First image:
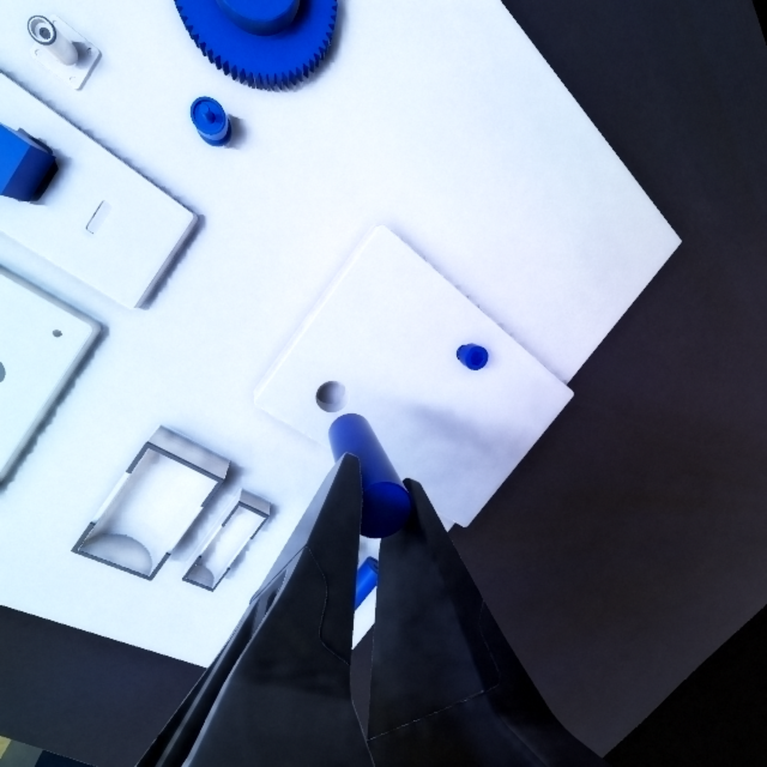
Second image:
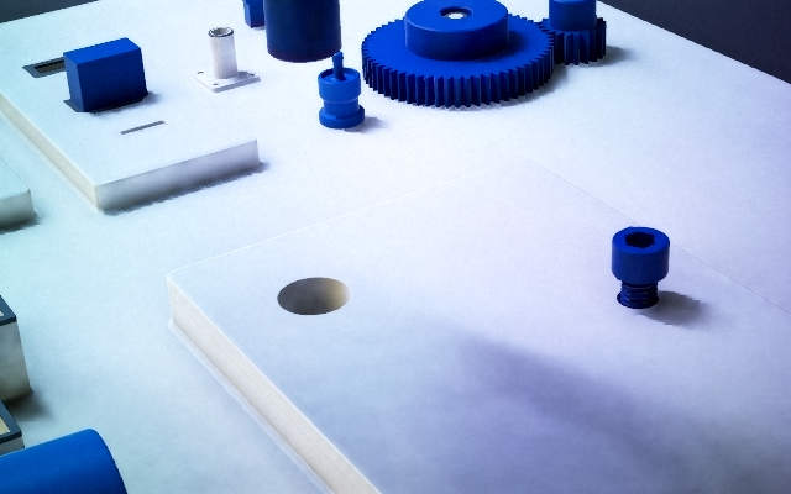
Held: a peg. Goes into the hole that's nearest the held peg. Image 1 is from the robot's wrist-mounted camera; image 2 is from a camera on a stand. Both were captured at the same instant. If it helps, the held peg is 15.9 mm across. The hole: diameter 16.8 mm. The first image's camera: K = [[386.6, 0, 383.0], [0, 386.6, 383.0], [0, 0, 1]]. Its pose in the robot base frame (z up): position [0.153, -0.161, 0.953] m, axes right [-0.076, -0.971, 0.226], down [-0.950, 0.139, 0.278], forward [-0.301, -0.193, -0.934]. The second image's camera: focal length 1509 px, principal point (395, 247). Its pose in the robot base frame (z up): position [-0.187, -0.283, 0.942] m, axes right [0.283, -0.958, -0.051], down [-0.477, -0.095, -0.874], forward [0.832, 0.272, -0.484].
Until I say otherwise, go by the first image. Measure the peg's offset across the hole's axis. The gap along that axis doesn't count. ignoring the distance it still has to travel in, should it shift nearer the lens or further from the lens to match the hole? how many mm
further from the lens, 4.7 mm
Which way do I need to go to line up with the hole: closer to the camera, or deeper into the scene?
Deeper into the scene.
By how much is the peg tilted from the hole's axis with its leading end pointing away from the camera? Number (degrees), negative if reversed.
0
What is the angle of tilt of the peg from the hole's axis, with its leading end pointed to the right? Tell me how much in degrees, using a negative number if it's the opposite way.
-1
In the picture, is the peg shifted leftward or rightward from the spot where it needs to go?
It's shifted rightward.
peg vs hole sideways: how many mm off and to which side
1.8 mm, right
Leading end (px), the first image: (349, 433)
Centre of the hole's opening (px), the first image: (332, 396)
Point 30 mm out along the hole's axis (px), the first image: (339, 418)
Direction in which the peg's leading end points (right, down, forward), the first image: [-0.24, -0.27, 0.93]
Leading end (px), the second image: (304, 49)
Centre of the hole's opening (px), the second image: (314, 295)
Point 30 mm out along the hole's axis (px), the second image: (303, 178)
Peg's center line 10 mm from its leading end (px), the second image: (301, 5)
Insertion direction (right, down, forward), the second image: [0.05, 0.87, 0.48]
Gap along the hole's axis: 58.1 mm
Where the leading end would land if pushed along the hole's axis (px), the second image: (324, 284)
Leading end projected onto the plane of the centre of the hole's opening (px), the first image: (333, 387)
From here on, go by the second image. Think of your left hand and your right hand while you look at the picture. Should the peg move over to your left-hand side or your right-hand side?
It should move over to the left-hand side.
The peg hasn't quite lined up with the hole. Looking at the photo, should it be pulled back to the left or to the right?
It should be pulled back to the left.
